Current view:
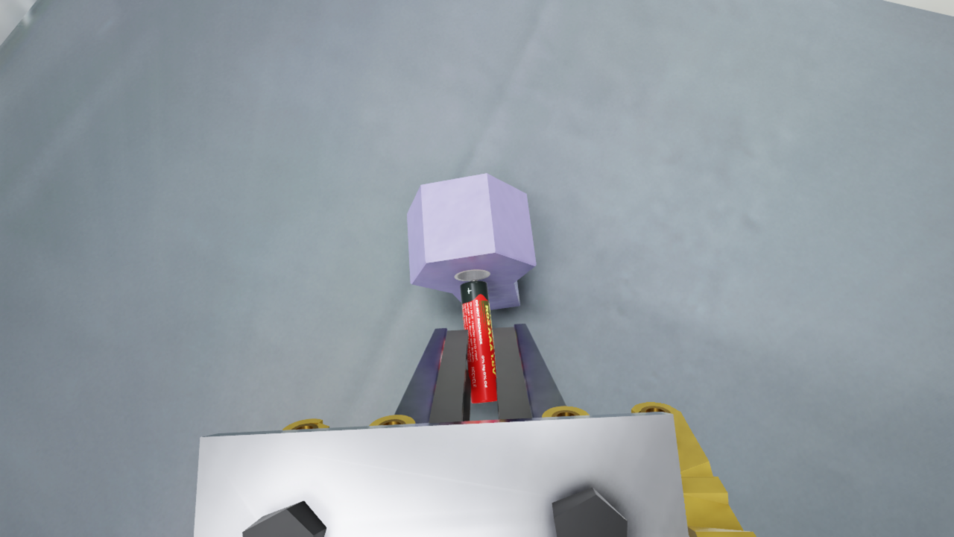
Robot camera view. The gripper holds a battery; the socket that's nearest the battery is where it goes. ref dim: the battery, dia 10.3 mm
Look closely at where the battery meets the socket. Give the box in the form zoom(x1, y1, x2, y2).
zoom(410, 240, 550, 380)
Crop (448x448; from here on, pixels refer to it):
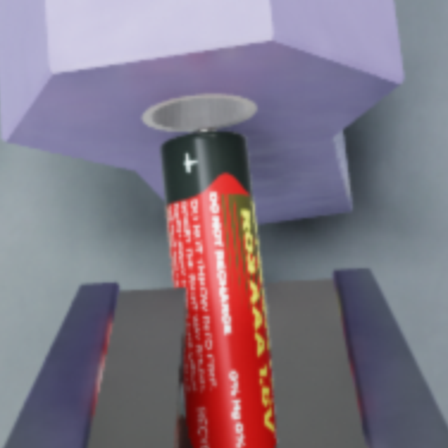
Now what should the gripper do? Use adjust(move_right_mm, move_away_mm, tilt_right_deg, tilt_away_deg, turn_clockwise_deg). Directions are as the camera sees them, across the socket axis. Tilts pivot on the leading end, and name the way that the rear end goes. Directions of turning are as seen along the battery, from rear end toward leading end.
adjust(-0.1, 0.4, -1, -5, 0)
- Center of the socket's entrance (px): [199, 113]
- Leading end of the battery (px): [202, 132]
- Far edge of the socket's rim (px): [200, 128]
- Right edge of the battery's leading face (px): [245, 127]
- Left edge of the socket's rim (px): [150, 118]
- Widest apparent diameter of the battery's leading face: 87 px
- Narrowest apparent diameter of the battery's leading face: 19 px
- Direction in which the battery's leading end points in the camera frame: [-0.10, -0.97, 0.24]
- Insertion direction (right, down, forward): [-0.09, -0.94, 0.32]
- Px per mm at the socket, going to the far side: 2.6
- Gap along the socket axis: 2 mm
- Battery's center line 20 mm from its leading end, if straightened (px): [217, 300]
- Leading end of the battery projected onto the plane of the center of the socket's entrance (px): [200, 112]
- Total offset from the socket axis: 0 mm
